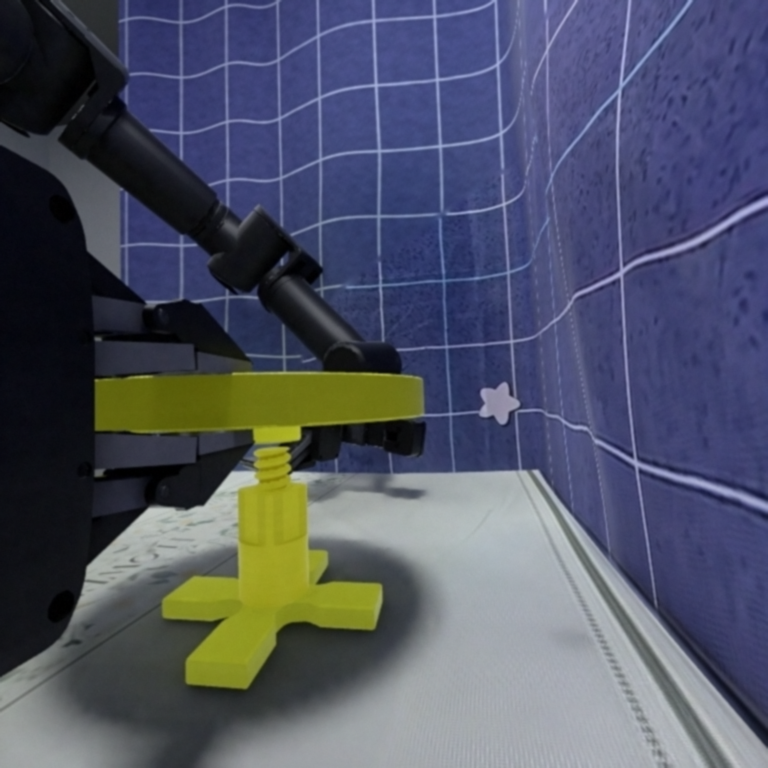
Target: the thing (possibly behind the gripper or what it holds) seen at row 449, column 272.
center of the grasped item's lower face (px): (266, 440)
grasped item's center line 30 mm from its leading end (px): (265, 391)
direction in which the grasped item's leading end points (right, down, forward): [0.03, 1.00, -0.05]
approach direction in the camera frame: [0.03, 1.00, -0.03]
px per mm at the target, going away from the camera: 0.2
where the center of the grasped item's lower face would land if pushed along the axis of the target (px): (266, 449)
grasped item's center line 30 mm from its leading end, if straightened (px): (265, 391)
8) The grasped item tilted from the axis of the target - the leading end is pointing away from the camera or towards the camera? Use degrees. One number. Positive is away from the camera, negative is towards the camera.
-1
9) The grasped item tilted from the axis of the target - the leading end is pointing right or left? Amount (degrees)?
0 degrees
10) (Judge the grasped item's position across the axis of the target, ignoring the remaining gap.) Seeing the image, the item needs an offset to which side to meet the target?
The right
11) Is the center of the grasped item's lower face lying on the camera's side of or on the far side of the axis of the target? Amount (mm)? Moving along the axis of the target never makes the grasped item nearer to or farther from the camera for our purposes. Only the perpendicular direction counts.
Can't tell exactly from this view: somewhere between 18.0 mm to the camera's side and 4.0 mm to the far side. A closer look or another angle would help.
